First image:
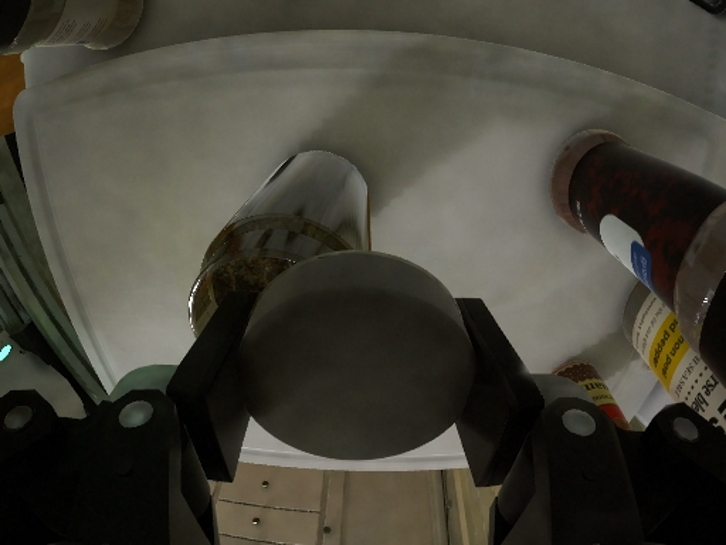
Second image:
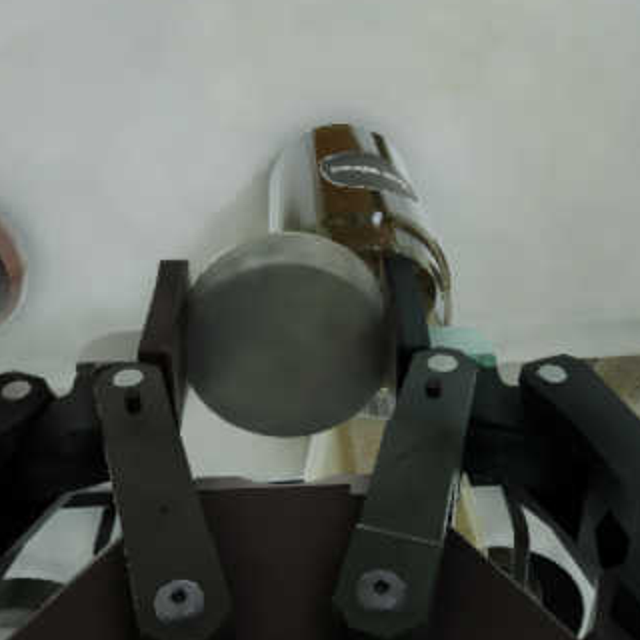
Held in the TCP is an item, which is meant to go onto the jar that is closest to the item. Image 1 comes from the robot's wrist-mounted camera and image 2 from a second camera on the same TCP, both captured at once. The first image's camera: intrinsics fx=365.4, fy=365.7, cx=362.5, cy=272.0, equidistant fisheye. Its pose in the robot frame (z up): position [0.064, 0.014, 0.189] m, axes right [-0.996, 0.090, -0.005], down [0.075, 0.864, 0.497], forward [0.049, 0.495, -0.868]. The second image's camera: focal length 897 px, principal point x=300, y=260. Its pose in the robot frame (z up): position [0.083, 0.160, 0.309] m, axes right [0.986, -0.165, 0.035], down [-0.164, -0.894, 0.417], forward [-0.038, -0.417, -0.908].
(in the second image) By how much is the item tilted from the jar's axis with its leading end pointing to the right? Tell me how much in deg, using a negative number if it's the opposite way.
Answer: 2
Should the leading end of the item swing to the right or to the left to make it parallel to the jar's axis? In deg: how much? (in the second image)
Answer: Left, 2°
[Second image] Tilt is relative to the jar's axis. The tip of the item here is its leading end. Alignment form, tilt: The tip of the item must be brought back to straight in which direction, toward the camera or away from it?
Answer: The tip must be brought back 2° away from the camera.
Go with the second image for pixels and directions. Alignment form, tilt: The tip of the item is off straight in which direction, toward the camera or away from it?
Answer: The tip is off straight by 2° toward the camera.
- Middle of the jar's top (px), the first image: x=271, y=331
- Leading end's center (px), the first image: x=355, y=348
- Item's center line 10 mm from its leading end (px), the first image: x=356, y=382
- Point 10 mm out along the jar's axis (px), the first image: x=261, y=363
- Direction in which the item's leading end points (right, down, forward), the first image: [-0.02, -0.47, 0.88]
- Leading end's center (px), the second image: x=286, y=321
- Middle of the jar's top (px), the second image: x=366, y=318
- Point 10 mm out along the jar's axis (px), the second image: x=371, y=340
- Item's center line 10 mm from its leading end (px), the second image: x=286, y=345
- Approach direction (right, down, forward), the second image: [-0.03, -0.42, 0.91]
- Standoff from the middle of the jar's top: 0.0025 m
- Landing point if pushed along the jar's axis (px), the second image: x=286, y=316
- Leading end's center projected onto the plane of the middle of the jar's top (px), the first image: x=356, y=340
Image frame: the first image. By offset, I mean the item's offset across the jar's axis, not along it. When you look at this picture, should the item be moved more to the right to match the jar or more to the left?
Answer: left
